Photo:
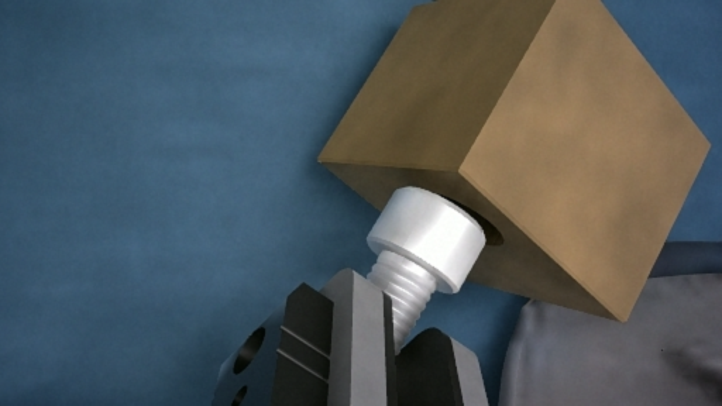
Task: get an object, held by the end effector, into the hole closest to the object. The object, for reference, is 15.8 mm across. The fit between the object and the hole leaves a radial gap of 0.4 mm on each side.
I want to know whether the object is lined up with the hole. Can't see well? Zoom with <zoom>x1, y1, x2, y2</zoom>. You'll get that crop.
<zoom>330, 100, 590, 360</zoom>
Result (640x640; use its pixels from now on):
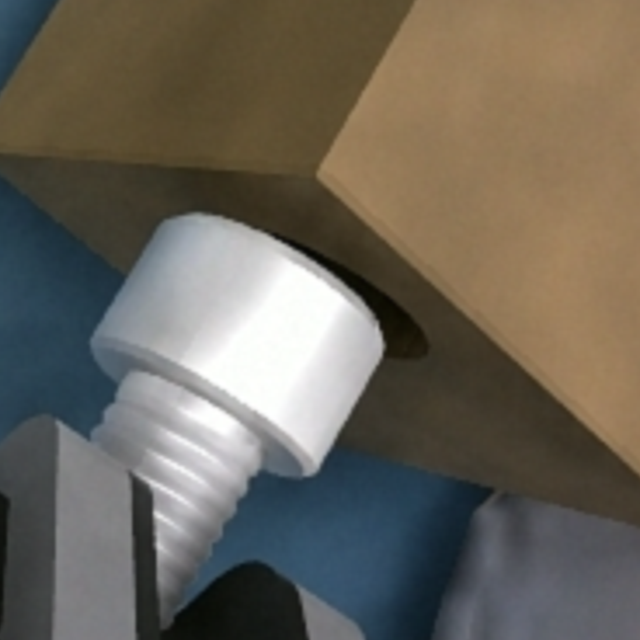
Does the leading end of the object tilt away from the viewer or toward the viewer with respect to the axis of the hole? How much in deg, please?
0°
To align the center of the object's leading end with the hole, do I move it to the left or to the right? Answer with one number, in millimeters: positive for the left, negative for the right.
-2.7
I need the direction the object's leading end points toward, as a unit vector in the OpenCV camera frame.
[0.51, -0.83, 0.23]
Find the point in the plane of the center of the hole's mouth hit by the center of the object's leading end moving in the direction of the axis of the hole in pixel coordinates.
(299, 238)
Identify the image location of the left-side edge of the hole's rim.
(207, 232)
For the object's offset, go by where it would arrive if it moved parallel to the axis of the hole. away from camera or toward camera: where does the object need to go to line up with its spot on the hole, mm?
away from camera, 8.9 mm
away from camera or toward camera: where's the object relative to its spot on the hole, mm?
toward camera, 8.9 mm
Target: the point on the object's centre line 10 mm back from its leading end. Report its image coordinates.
(197, 413)
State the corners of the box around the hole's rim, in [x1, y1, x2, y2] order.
[206, 223, 429, 359]
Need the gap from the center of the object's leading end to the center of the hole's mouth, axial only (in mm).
2.9 mm
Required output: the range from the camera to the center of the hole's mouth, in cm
12.2 cm
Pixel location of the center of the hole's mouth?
(316, 293)
